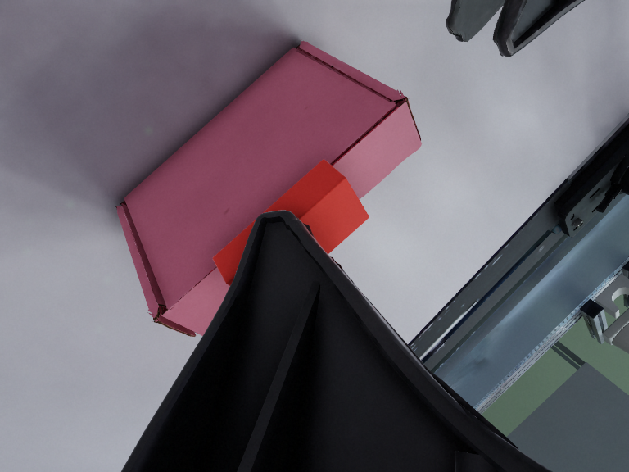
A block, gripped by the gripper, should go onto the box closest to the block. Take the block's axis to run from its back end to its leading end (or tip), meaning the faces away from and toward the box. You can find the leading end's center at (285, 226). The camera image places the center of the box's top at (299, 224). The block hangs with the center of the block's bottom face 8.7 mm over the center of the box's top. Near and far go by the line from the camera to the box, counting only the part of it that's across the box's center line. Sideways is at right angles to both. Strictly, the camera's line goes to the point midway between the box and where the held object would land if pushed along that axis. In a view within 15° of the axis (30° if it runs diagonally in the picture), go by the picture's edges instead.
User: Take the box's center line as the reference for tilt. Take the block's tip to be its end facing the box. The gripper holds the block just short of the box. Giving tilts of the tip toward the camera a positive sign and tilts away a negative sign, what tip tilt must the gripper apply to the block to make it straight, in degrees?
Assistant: -3.4°
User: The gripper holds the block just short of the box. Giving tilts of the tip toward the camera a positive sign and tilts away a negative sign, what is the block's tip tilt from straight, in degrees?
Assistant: +3.4°
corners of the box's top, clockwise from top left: (158, 317), (406, 95), (423, 143), (204, 338)
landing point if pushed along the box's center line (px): (275, 213)
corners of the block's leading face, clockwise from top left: (211, 257), (323, 157), (349, 198), (251, 285)
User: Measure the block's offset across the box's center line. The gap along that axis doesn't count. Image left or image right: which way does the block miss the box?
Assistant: Image left
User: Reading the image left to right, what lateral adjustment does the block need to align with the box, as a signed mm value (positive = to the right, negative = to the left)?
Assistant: +4.4 mm
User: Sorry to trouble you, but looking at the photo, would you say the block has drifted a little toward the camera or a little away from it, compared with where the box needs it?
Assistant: toward
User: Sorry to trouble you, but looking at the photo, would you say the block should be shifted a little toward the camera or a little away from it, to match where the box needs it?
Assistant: away
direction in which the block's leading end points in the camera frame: [-0.51, -0.57, 0.64]
